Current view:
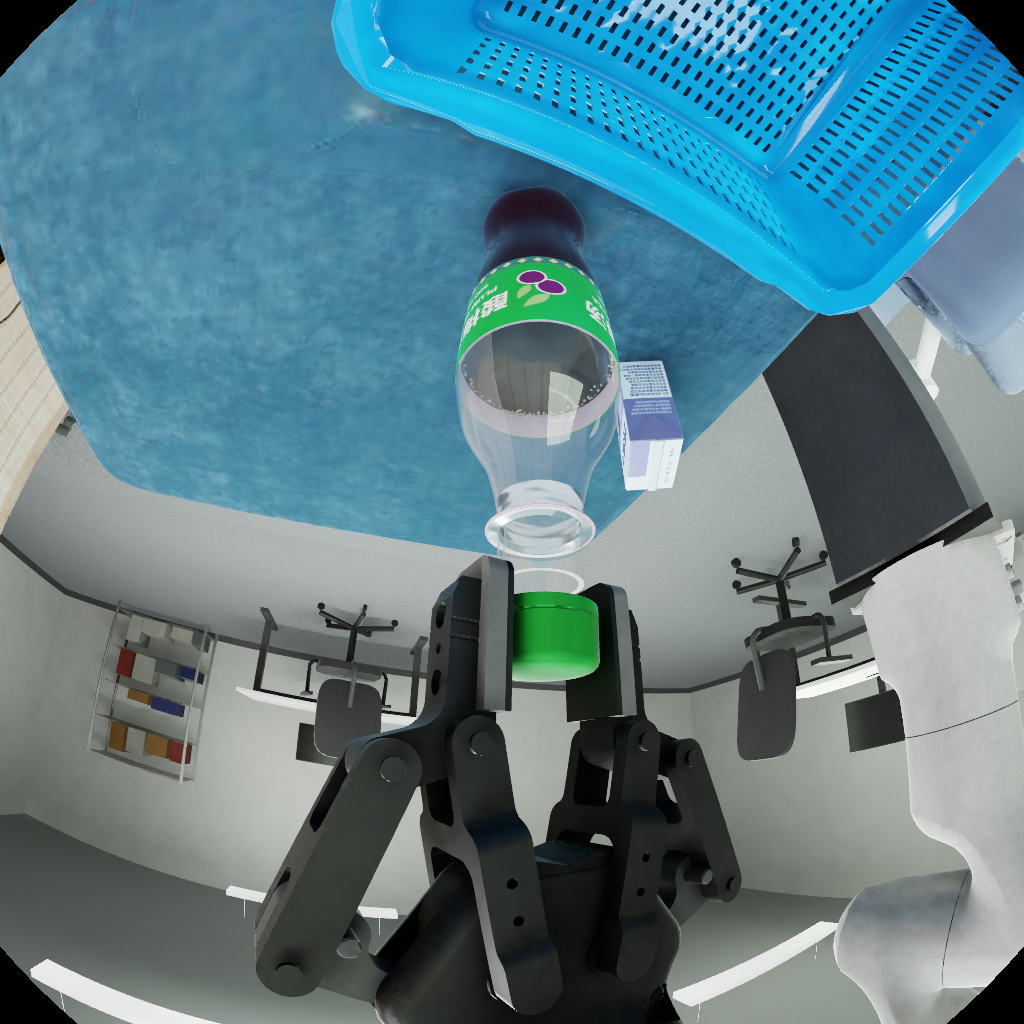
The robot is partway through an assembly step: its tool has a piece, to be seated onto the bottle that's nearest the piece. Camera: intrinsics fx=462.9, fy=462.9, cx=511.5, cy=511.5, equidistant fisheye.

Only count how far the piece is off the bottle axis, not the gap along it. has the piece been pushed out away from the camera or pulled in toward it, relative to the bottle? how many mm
pulled in toward the camera, 2.8 mm
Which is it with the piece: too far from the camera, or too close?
Too close to the camera, 2.8 mm.
